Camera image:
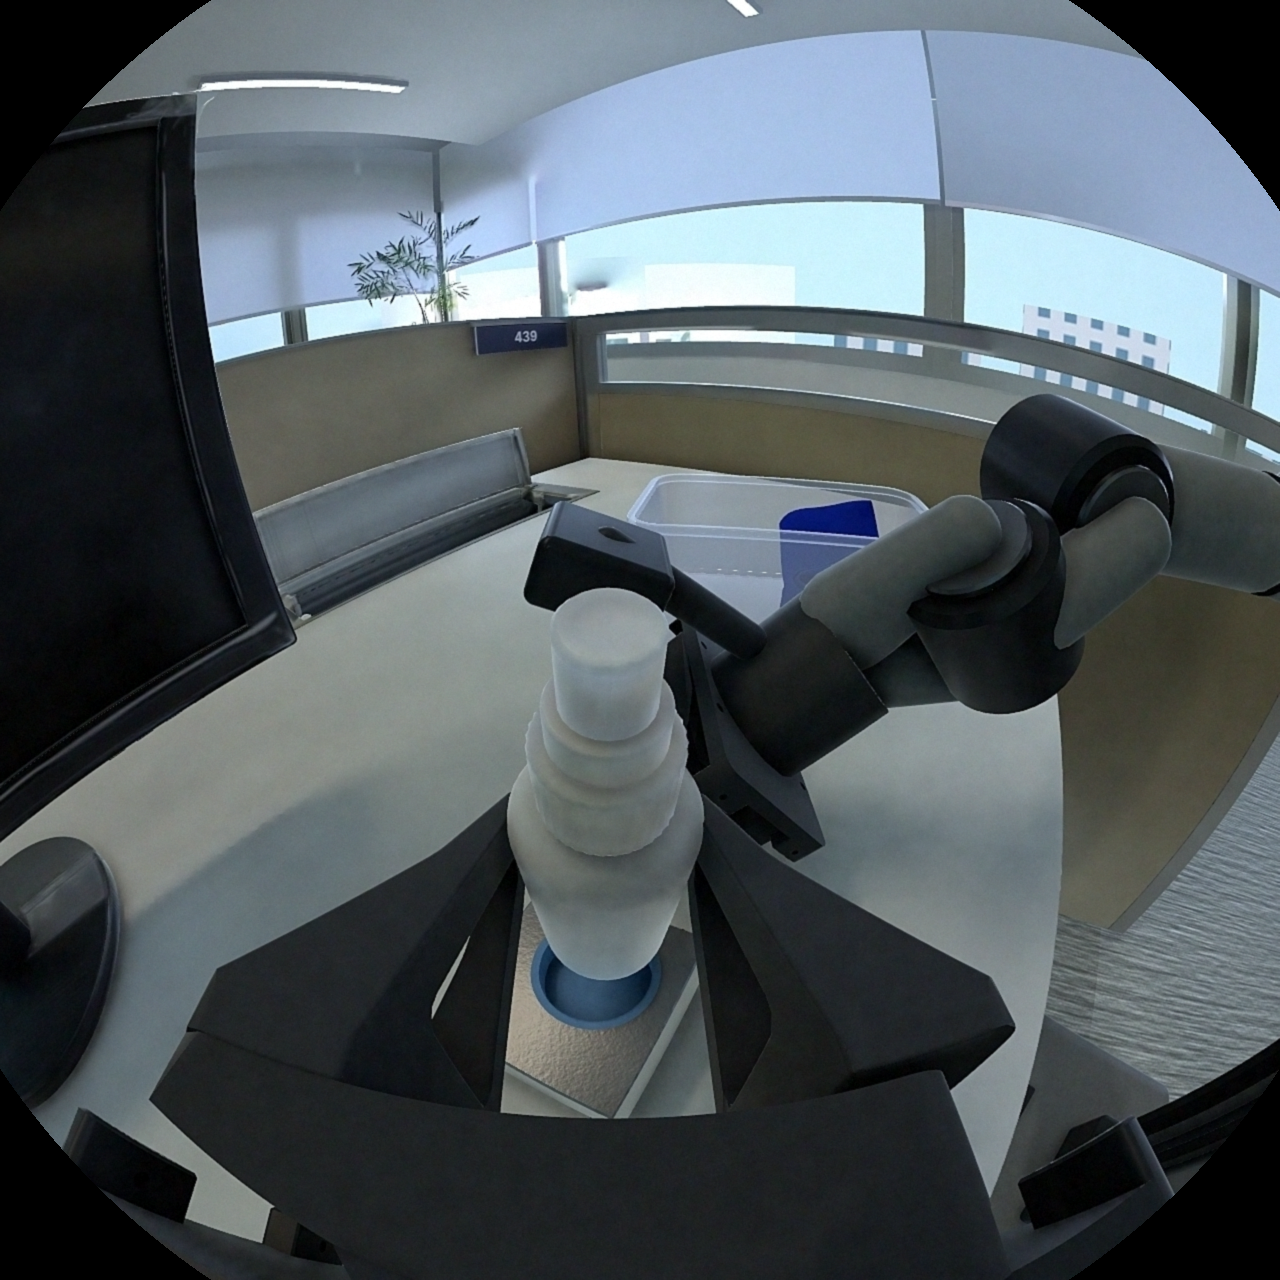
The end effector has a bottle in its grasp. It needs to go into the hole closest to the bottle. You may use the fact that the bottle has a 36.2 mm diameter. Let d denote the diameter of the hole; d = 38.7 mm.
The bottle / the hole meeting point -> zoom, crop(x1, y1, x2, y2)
crop(250, 510, 920, 1180)
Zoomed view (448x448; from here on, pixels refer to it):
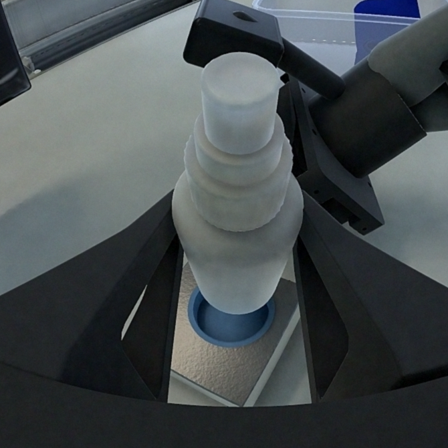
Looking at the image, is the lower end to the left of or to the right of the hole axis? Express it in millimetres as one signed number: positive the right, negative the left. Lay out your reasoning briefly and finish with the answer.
Lower end at (237, 277), hole at (230, 307)
Gap along the axis ≈ 26.5 mm
Pushed straight in, it lands at (241, 300)
Its miss has a component of 12.3 px to the right
Scale that way ≈ 1.96 px/mm
Offset = 12.3 / 1.96 = 6.3 mm
Final answer: 6.3
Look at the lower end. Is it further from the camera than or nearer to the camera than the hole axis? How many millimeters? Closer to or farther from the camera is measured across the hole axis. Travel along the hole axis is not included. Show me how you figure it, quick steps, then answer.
Lower end at (237, 277), hole at (230, 307)
Gap along the axis ≈ 26.5 mm
Pushed straight in, it lands at (241, 300)
Its miss has a component of 4.9 px further from the camera
Scale that way ≈ 1.7 px/mm
Offset = 4.9 / 1.7 = 2.9 mm
Final answer: further, 2.9 mm
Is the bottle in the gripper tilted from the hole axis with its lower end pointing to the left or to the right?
left
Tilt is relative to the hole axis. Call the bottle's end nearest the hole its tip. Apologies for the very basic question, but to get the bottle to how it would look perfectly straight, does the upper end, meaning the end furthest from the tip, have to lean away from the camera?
Yes
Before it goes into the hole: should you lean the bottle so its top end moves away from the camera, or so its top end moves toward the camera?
away
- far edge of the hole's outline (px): (223, 276)
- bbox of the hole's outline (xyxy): [193, 276, 268, 342]
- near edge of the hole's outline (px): (238, 341)
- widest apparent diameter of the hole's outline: 76 px
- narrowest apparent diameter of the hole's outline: 66 px
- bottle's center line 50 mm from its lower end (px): (237, 238)
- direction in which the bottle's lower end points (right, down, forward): [-0.06, 0.72, 0.69]
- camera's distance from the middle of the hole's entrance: 19.1 cm
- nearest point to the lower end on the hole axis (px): (224, 285)
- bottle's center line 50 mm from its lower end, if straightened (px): (225, 210)
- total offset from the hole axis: 6.9 mm
